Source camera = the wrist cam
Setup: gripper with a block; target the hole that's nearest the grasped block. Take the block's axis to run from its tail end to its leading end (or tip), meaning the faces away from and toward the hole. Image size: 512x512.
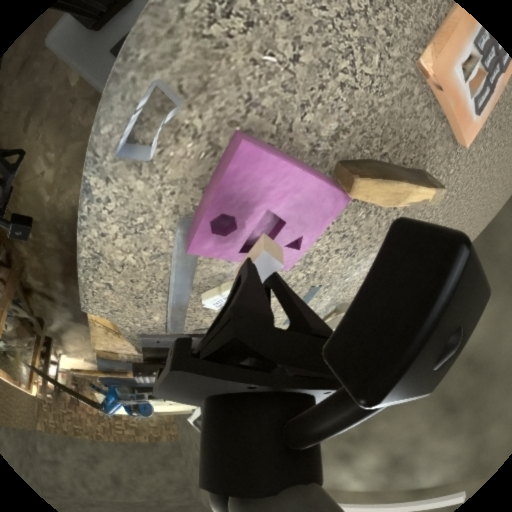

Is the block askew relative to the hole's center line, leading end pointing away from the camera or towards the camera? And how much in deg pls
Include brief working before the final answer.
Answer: Leading end at [259, 258]
10 mm back along its center line: [259, 267]
If it were straight, that would be at [262, 267]
The difference has a component of 1.0 px towards the camera
At about 0.77 px/mm, that's 1.0 / 0.77 = 1.3 mm
Its tail end leans asin(1.3 / 10) = 7° that way, so its leading end points away from the camera
So: Away, 7°
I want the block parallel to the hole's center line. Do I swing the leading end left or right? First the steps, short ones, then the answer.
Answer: Leading end at [259, 258]
10 mm back along its center line: [259, 267]
If it were straight, that would be at [262, 267]
The difference has a component of 3.2 px left
At about 1.31 px/mm, that's 3.2 / 1.31 = 2.4 mm
Its tail end leans asin(2.4 / 10) = 14° that way, so its leading end points right
So: Left
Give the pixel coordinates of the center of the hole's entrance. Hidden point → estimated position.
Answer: [263, 235]
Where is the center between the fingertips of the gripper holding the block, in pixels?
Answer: [256, 266]
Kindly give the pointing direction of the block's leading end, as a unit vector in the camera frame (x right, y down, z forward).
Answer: [0.02, -0.71, 0.70]
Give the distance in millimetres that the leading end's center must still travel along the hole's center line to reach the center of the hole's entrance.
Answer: 22.3 mm
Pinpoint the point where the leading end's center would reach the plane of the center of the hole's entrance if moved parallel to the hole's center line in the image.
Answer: [252, 238]
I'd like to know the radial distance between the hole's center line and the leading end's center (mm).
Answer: 9.7 mm
